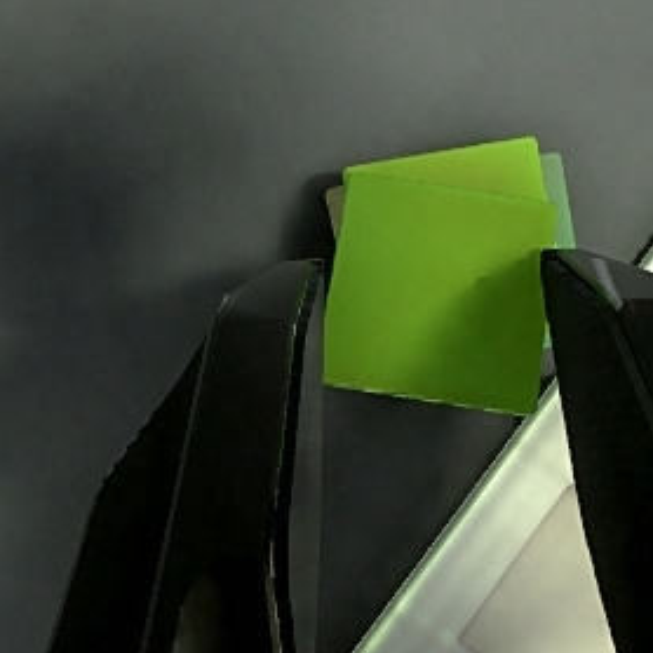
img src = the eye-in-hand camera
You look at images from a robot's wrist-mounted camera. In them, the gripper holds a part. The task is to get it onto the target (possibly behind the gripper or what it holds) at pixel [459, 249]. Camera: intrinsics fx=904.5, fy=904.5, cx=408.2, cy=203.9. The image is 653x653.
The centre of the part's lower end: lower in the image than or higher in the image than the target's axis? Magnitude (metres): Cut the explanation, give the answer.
lower, 0.0055 m

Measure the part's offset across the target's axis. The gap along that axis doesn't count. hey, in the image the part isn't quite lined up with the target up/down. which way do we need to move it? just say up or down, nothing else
up

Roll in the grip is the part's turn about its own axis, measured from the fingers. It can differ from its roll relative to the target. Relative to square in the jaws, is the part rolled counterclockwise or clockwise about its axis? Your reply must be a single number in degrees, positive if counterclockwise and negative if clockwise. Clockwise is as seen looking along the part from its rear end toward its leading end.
-9

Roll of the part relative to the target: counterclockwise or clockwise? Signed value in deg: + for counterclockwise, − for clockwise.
-21

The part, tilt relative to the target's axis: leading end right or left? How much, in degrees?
right, 6°

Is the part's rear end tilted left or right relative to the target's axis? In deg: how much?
left, 6°

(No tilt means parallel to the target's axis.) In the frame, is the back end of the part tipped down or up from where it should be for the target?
up
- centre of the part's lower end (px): x=438, y=293
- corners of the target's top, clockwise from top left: x=341, y=167, x=536, y=134, x=572, y=329, x=378, y=369
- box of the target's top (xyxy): [341, 134, 572, 369]
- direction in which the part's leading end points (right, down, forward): [-0.04, 0.32, 0.95]
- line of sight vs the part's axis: 14°

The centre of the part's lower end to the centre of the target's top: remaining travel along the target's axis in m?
Hard to tell when looking along the axis: roughly 0.0030 to 0.0160 m. A look from the side would settle it.
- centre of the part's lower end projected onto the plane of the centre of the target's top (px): x=428, y=291
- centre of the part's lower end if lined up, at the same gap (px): x=469, y=249
